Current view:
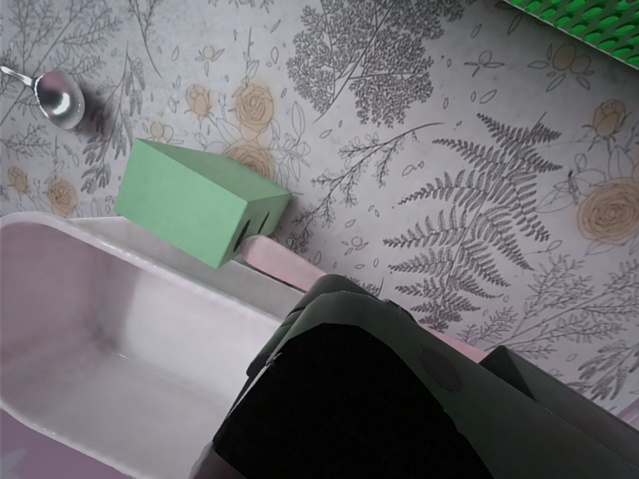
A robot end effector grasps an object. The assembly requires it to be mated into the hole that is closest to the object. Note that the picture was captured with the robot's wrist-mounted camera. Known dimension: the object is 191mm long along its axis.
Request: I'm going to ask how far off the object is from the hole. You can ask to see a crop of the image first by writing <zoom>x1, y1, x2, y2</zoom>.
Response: <zoom>210, 160, 350, 300</zoom>
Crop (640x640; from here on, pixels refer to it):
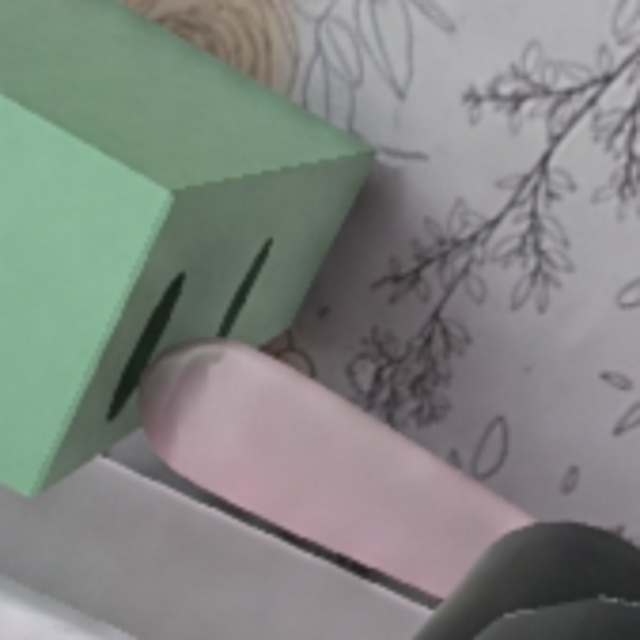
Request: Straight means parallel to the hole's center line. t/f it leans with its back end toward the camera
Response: false
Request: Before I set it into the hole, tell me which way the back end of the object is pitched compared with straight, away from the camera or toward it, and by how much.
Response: Away from the camera by 3°
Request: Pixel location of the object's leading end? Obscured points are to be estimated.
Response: [142, 373]
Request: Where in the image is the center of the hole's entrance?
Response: [144, 348]
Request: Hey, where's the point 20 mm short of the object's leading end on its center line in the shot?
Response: [318, 464]
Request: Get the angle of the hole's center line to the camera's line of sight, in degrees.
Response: 75°
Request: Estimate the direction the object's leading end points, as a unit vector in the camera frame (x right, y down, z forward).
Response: [-0.88, -0.47, -0.07]
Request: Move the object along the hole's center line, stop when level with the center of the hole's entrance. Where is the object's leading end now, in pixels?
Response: [132, 367]
